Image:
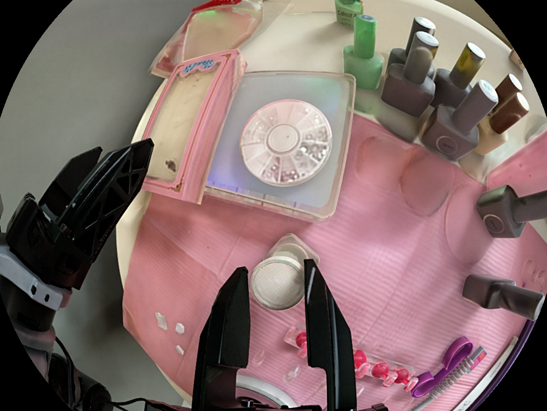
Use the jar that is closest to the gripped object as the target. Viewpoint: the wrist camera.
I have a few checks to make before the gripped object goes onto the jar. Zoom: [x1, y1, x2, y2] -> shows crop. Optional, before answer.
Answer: [240, 220, 360, 340]
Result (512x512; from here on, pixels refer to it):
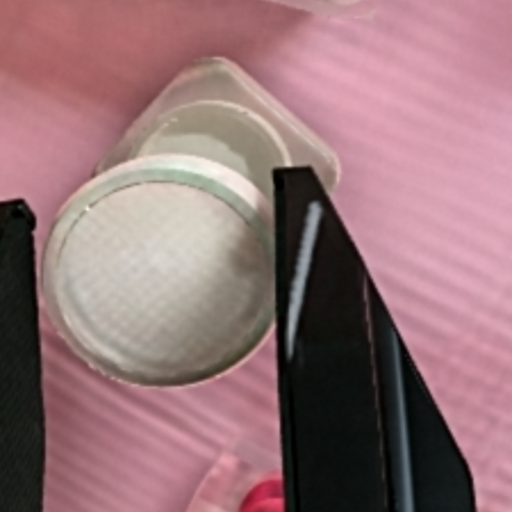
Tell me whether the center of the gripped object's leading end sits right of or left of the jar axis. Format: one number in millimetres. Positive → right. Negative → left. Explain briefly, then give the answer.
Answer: Leading end at (168, 267), jar at (202, 185)
Gap along the axis ≈ 19.0 mm
Pushed straight on, it lands at (200, 237)
Its miss has a component of 2.0 px left
Scale that way ≈ 6.55 px/mm
Offset = 2.0 / 6.55 = 0.3 mm
Answer: -0.3
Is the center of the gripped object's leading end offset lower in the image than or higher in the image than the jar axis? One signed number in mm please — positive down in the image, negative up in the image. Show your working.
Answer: Leading end at (168, 267), jar at (202, 185)
Gap along the axis ≈ 19.0 mm
Pushed straight on, it lands at (200, 237)
Its miss has a component of 52.0 px down in the image
Scale that way ≈ 6.5 px/mm
Offset = 52.0 / 6.5 = 8.0 mm
Answer: 8.0
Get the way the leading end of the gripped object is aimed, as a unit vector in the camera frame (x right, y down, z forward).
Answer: [0.19, 0.09, 0.98]
